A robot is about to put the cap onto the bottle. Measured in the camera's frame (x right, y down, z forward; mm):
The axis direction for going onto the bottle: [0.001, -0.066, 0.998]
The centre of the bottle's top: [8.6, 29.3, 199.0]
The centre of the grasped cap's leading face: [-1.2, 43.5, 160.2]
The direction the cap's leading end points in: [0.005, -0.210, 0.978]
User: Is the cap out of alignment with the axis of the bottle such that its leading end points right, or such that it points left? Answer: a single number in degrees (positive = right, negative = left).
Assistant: 0
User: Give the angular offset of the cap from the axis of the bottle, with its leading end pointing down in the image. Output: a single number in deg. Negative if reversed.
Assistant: -8
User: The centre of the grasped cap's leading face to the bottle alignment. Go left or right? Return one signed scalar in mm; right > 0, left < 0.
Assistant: 9.7
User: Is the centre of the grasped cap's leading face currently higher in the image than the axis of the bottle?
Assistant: no
